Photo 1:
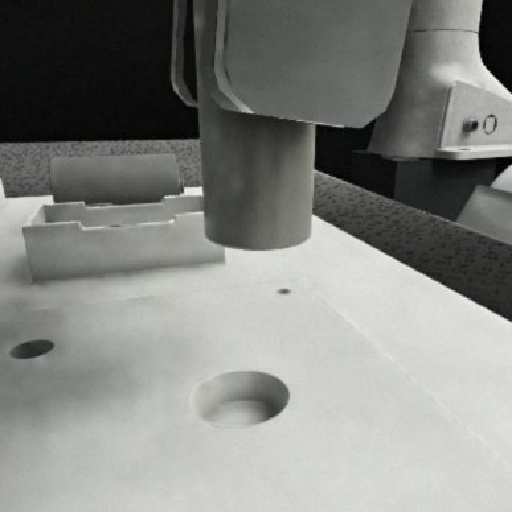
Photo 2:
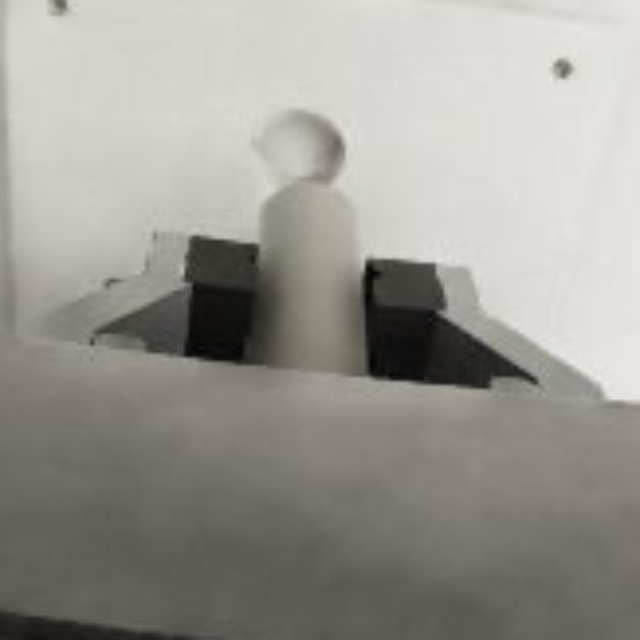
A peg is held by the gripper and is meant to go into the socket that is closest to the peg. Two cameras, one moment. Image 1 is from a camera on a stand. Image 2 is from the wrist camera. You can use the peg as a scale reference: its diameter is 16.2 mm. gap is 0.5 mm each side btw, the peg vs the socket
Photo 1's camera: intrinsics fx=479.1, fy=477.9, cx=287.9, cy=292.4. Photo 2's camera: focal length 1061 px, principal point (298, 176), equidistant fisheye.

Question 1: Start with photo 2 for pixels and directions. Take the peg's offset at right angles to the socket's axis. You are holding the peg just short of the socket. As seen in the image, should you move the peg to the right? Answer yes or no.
No

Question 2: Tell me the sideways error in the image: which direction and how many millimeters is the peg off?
Right, 2.6 mm

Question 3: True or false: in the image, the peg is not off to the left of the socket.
True

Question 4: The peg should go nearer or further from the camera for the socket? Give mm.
Further, 3.4 mm.

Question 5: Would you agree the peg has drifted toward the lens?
Yes
